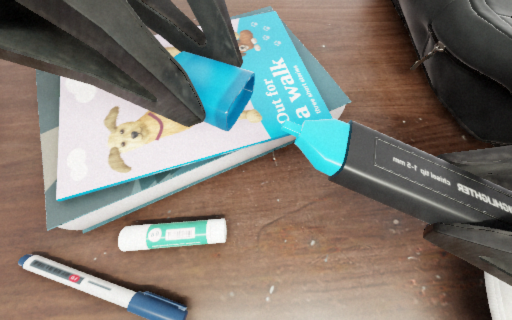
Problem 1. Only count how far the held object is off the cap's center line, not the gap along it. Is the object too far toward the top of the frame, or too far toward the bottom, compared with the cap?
Too far toward the bottom

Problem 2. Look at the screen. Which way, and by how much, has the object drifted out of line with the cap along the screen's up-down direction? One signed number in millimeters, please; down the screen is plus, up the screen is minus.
+3 mm

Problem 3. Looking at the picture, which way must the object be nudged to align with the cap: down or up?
Up

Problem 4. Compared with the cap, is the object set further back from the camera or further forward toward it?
Further back

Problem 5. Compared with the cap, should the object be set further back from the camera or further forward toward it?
Further forward

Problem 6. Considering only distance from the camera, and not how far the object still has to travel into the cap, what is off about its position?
It is too far from the camera

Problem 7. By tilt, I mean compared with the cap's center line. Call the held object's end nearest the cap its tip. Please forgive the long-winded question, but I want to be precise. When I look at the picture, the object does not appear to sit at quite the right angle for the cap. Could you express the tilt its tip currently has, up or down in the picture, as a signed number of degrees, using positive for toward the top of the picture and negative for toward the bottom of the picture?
+3°

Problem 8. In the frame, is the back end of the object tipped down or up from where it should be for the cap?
down

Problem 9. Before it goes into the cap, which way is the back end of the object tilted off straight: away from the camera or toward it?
The back end is tilted 5° away from the camera.
